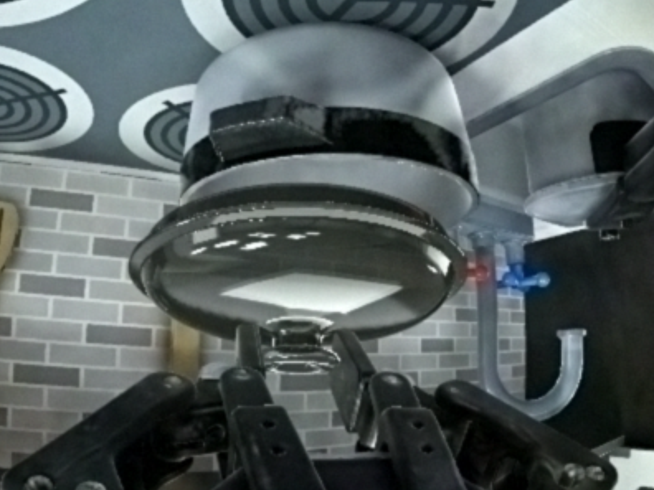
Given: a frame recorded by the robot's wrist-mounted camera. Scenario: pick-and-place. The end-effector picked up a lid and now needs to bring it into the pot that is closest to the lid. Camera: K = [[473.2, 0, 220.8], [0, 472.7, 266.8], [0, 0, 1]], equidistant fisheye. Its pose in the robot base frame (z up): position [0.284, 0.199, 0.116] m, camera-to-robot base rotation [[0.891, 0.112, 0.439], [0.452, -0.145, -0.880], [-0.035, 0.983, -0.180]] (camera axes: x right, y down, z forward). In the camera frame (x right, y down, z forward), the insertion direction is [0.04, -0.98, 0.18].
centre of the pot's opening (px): (329, 215)
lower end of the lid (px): (298, 263)
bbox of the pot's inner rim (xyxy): [186, 159, 471, 247]
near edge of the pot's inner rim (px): (333, 158)
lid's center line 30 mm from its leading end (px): (297, 342)
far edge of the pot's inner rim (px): (326, 247)
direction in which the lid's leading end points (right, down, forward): [0.06, -0.92, 0.38]
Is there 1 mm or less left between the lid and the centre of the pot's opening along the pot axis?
no
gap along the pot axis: 23.4 mm
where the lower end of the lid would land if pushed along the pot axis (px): (298, 203)
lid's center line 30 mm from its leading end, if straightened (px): (297, 344)
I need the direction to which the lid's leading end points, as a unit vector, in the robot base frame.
[0.12, -0.17, -0.98]
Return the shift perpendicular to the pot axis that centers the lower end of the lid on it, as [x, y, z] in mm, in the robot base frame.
[19.9, -5.4, 0.0]
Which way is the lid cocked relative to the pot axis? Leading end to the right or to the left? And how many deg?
left, 1°
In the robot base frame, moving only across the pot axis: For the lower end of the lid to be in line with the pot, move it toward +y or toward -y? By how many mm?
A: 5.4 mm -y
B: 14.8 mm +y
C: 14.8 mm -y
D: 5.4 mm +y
A
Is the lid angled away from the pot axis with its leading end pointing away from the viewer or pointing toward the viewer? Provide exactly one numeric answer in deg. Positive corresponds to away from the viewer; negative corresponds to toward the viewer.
12
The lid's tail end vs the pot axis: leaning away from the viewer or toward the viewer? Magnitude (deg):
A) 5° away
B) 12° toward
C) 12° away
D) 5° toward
B
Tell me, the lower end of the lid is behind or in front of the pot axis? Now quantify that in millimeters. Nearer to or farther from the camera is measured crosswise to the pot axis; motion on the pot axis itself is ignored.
Hard to tell from this view: probably between 18.0 mm in front and 8.0 mm in front. I'd look again from closer, or from another side.
